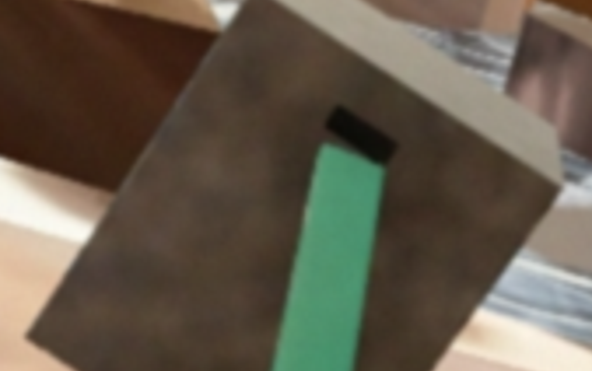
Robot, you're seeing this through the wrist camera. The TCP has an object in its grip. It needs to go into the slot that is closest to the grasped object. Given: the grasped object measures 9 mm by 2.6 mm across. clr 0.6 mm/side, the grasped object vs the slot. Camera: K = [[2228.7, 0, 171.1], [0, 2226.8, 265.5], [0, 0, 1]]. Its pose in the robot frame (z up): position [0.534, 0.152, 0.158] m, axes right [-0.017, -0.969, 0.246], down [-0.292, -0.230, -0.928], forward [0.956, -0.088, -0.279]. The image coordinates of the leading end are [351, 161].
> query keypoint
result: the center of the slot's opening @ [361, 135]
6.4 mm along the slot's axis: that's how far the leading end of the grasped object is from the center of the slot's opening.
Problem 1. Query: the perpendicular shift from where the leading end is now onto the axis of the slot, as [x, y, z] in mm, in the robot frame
[-0.1, -0.3, 2.4]
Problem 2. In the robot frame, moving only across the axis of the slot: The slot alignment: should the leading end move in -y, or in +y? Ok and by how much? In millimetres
-y, 0.3 mm
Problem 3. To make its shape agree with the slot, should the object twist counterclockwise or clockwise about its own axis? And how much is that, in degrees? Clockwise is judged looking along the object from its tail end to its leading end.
clockwise, 11 deg
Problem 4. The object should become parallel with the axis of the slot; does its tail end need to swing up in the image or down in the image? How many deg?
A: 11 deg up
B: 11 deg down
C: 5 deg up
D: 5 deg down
A
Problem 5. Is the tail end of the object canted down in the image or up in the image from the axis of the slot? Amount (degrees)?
down, 11 deg
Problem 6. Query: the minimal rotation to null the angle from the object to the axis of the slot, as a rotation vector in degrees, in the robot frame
[2, 10, -2]
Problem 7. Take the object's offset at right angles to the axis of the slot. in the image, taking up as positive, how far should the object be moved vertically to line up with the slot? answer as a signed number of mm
+2.3 mm
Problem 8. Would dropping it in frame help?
No
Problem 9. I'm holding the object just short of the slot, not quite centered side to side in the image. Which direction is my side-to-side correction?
Rightward.
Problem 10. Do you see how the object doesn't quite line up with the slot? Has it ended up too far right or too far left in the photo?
It's ended up too far left.
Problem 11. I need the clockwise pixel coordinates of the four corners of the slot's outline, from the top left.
[337, 103], [400, 144], [384, 167], [322, 126]
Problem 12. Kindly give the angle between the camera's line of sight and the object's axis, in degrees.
23 deg
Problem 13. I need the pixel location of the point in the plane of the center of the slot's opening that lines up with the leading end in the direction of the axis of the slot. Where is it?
[354, 151]
